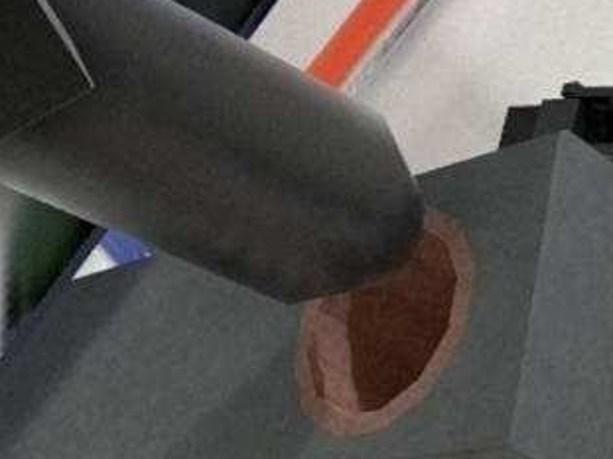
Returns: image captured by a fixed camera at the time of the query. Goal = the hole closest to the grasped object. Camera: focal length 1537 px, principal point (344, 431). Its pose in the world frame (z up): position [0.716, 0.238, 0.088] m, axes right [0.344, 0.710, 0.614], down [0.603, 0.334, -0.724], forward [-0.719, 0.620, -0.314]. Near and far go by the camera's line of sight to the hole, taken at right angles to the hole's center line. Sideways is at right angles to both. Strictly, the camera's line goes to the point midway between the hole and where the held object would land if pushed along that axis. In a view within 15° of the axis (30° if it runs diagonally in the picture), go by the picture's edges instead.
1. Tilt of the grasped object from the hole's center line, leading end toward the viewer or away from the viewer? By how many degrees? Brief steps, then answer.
If it were straight, the grasped object would be seen about 54° from end-on
It's seen about 49° from end-on
Its tail end leans 54 - 49 = 5° toward the viewer, so its leading end points away from the viewer
So: 5 degrees away

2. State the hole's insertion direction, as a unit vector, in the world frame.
[0.00, 1.00, 0.00]

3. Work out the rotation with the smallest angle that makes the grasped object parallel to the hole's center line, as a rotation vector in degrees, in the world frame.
[-3, 0, -6]

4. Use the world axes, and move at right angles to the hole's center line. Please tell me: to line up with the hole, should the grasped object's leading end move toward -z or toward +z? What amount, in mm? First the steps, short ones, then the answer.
Move toward the bottom of the picture ≈ 9.0 mm, along [0.28, 0.00, -0.96]
Move away from the viewer ≈ 0.9 mm, along [-0.96, 0.00, -0.28]
z: 9.0 × -0.96 + 0.9 × -0.28 = -8.9 mm
So: 8.9 mm -z

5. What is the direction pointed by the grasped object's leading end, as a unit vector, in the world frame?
[-0.10, 0.99, 0.05]

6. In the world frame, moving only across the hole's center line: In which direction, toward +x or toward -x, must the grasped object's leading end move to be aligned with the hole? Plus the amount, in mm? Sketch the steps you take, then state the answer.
Move toward the bottom of the picture ≈ 9.0 mm, along [0.28, 0.00, -0.96]
Move away from the viewer ≈ 0.9 mm, along [-0.96, 0.00, -0.28]
x: 9.0 × 0.28 + 0.9 × -0.96 = 1.7 mm
So: 1.7 mm +x

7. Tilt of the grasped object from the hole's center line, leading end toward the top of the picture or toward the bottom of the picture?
up

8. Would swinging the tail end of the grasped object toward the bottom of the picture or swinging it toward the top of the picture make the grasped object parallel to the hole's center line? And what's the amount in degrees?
4 degrees up

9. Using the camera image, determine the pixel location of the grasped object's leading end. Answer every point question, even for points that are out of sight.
(380, 230)

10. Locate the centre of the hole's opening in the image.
(379, 318)

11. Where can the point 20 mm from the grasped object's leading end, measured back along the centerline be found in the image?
(251, 169)

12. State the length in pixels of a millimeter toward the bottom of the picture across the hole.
8.4

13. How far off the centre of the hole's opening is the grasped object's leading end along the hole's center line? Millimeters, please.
6.9 mm

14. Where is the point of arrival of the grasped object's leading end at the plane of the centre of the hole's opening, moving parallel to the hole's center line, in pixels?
(421, 254)
